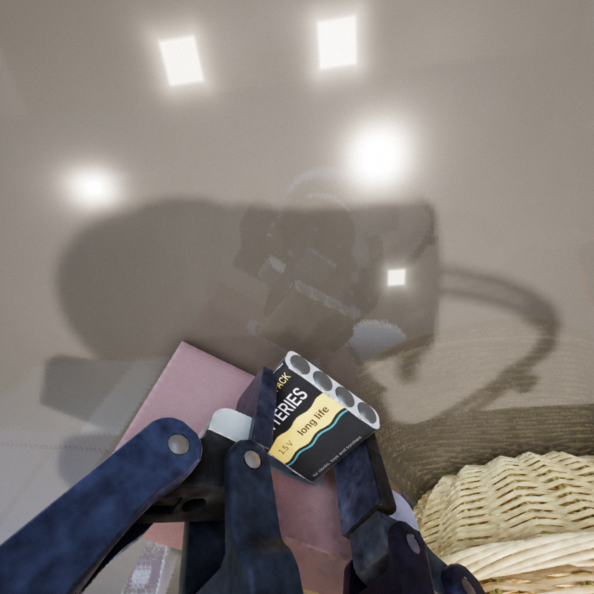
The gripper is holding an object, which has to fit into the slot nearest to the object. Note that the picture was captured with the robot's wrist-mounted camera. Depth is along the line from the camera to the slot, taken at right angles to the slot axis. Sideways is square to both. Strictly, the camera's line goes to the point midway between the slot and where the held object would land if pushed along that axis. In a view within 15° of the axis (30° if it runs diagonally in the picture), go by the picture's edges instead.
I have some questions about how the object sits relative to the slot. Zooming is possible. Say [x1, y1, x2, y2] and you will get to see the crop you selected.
[210, 380, 380, 550]
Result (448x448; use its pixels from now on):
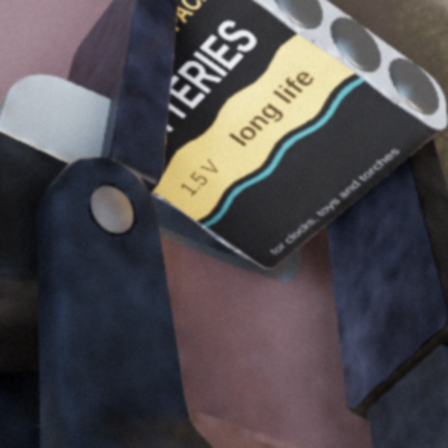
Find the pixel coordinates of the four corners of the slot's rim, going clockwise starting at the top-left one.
x=46, y=105, x=273, y=204, x=274, y=273, x=27, y=171
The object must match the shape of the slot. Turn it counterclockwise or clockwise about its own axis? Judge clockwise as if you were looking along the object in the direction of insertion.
Counterclockwise
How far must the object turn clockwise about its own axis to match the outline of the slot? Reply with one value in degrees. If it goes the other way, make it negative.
-12
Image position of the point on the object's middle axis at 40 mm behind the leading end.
x=316, y=33
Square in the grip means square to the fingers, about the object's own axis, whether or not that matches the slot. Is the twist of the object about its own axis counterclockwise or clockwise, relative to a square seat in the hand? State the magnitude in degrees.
Clockwise, 9 degrees
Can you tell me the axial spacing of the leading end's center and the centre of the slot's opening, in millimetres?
1.9 mm
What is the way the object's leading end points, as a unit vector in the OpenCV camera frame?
[-0.56, 0.73, 0.39]
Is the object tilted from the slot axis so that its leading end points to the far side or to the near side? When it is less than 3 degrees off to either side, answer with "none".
none
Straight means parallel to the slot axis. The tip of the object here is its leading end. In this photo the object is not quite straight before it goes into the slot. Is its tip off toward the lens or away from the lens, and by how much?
Toward the lens, 2°
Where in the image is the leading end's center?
x=171, y=177
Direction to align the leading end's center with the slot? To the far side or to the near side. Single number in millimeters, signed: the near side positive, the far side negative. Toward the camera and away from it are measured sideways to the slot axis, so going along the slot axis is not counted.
+1.7
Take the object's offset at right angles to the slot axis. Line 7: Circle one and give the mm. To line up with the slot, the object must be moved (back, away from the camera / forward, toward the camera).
Forward, toward the camera, 1.7 mm
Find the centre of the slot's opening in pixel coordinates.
x=160, y=189
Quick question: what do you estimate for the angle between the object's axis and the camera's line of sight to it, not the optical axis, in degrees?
45 degrees
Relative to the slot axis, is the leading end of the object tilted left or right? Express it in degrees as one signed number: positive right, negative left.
-1
